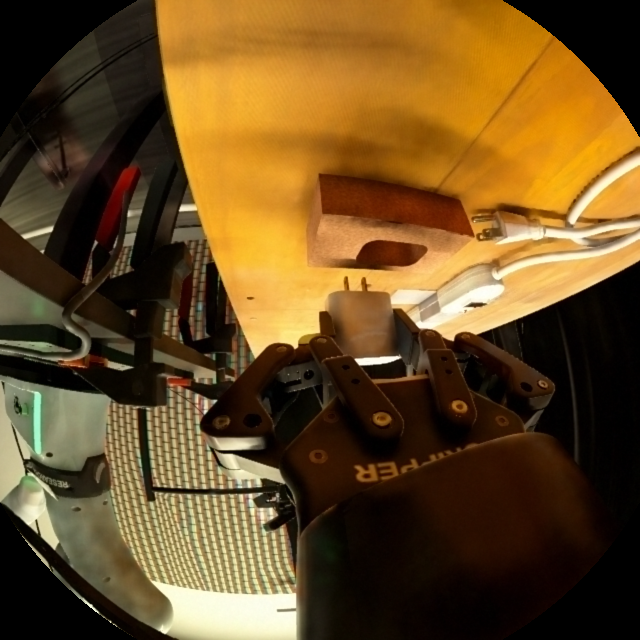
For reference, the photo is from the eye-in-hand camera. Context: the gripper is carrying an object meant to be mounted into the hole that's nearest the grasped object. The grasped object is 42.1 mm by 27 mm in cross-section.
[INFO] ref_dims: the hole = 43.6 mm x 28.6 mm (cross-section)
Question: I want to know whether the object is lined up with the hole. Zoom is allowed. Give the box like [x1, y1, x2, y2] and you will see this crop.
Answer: [250, 160, 470, 380]
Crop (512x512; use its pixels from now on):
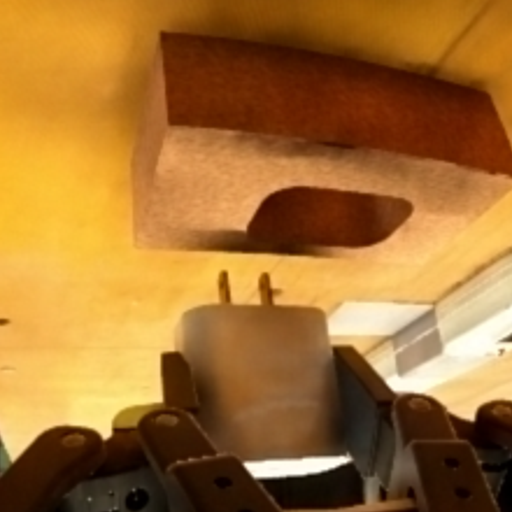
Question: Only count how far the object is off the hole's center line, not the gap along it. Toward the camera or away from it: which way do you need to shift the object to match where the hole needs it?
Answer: Toward
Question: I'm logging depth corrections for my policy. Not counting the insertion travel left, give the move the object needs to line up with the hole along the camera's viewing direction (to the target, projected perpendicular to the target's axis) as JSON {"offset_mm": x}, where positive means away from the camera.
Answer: {"offset_mm": -18.0}
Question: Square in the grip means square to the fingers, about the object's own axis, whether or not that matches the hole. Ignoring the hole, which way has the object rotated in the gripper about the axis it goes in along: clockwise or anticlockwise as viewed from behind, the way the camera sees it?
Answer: clockwise
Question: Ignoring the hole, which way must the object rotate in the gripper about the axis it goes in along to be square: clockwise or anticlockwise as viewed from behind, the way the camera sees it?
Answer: anticlockwise
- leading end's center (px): (242, 273)
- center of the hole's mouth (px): (331, 220)
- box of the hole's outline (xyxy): [246, 186, 412, 248]
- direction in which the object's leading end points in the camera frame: [-0.07, -0.95, 0.30]
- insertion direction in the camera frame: [-0.06, -0.96, 0.28]
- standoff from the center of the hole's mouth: 3.4 mm
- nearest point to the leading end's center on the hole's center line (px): (333, 231)
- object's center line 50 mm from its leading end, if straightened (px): (261, 443)
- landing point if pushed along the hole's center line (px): (241, 263)
